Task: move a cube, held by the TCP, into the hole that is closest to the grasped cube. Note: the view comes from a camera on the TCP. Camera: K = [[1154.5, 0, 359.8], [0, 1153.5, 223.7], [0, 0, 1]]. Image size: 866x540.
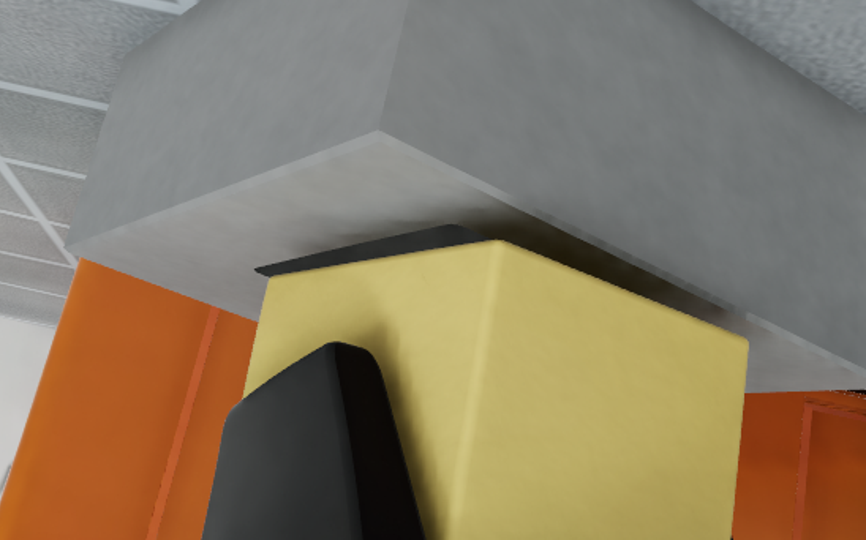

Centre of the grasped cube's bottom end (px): (499, 304)
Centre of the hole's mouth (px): (473, 305)
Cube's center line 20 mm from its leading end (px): (471, 505)
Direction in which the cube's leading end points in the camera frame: [0.17, -0.95, 0.27]
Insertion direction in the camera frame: [0.22, -0.92, 0.31]
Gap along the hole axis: 4.3 mm
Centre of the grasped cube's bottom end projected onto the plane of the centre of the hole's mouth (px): (506, 264)
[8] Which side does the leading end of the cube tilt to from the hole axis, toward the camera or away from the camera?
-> Toward
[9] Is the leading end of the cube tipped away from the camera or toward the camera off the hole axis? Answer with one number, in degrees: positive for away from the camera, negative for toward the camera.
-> -3
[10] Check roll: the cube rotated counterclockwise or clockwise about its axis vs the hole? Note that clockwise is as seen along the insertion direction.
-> Clockwise
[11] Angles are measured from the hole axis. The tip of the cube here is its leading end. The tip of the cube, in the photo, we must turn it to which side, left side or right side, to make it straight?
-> right
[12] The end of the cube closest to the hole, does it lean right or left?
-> It leans left.
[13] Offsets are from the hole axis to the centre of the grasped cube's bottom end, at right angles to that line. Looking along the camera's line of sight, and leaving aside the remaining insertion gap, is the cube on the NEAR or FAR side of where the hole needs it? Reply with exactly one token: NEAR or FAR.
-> NEAR
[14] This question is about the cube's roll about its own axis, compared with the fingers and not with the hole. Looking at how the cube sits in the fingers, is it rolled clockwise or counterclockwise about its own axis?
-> Clockwise
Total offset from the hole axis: 18.1 mm
